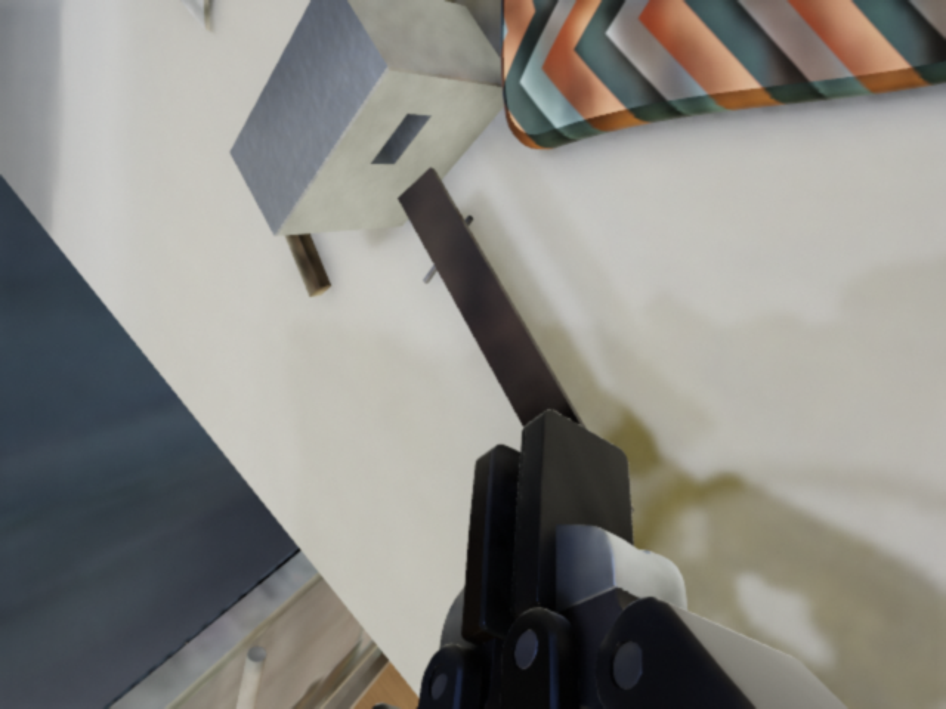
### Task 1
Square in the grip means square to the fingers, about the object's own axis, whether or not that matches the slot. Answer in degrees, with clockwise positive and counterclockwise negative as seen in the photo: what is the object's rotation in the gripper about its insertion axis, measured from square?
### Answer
+18°
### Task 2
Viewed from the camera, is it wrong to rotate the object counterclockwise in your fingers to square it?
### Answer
No
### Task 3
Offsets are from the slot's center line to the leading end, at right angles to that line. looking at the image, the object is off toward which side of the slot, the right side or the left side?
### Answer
the left side
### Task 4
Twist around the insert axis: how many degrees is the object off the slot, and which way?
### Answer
19°, clockwise
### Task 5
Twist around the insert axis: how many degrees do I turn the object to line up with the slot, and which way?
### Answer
19°, counterclockwise
